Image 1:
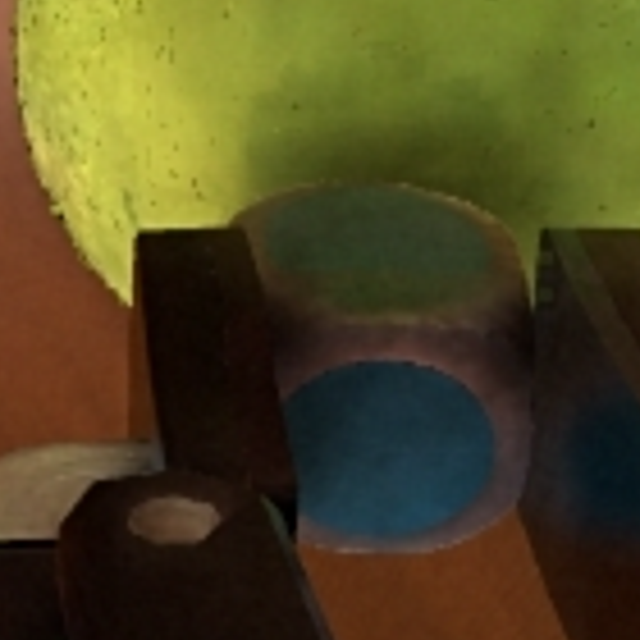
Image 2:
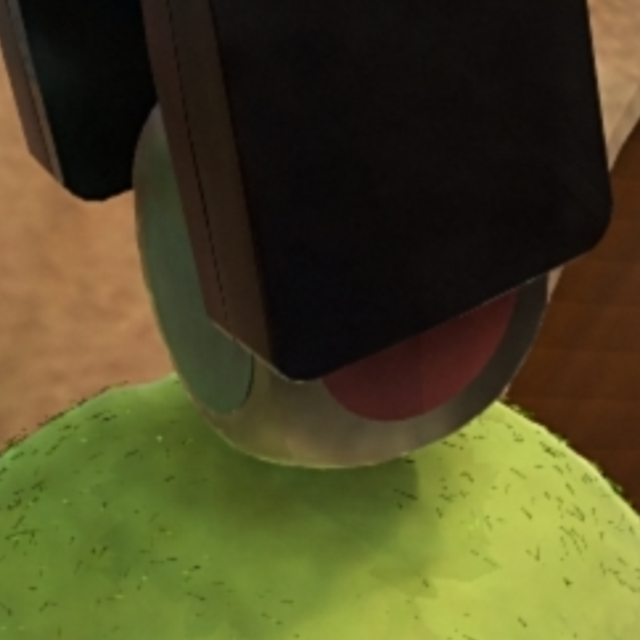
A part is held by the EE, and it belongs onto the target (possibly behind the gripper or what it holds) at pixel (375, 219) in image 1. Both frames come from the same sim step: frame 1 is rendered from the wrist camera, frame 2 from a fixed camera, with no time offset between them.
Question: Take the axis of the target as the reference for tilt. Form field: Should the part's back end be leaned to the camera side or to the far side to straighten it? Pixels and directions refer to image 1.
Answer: The back end should be leaned 3° to the far side.
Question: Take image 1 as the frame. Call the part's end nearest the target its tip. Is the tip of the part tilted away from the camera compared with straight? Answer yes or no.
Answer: yes
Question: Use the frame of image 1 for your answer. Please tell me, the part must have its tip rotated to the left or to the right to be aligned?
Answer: To the right.
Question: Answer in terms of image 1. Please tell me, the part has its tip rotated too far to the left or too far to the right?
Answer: Too far to the left.
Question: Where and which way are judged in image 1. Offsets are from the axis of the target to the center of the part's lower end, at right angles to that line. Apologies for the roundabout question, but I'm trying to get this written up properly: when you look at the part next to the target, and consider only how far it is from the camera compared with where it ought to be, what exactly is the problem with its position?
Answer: It's too far from the camera
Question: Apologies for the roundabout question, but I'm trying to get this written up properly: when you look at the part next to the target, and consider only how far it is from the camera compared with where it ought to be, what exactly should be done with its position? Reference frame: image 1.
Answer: Move it closer to the camera
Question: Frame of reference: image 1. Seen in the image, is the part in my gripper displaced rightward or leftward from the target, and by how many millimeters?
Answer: Leftward, 0.9 mm
